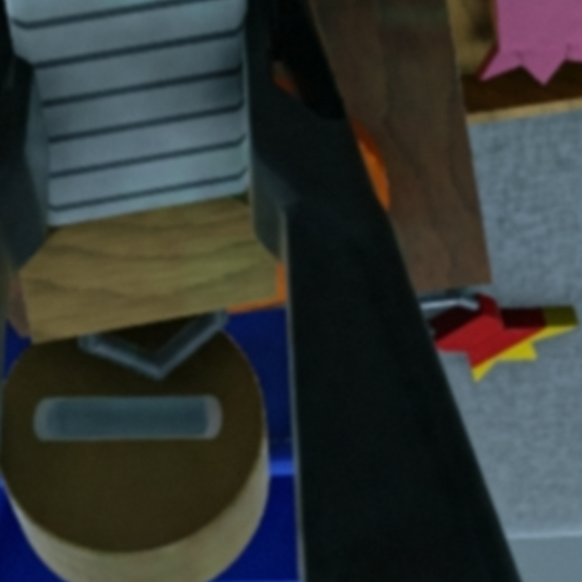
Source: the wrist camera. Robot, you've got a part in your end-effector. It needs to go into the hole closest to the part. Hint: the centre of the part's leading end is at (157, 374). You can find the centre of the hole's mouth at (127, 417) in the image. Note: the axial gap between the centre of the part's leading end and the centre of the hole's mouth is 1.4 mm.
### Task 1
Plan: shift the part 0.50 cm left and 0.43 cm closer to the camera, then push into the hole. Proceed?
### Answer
No. Swing the part's tail end 4° left and 9° closer to the camera, pivoting on its leading end. Twist it 13° clockwise, as seen from its tail end. Then make that move, and slide it straight in.

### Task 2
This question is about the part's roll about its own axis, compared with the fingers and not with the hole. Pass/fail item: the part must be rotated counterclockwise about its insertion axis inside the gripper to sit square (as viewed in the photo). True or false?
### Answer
False

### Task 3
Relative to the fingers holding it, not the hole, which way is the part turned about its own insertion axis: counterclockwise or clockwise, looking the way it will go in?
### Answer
Counterclockwise

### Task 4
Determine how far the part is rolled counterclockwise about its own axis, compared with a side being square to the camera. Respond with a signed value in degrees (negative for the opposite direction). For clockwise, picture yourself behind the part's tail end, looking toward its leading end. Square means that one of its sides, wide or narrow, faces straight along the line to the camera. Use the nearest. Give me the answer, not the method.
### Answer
6
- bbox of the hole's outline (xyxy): [46, 398, 209, 437]
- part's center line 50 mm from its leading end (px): (130, 86)
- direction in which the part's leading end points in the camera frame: [0.08, 0.76, 0.65]
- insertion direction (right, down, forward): [0.11, 0.64, 0.76]
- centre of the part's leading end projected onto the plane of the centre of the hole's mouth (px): (158, 379)
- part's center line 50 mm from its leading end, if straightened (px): (113, 147)
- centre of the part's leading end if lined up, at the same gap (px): (126, 412)
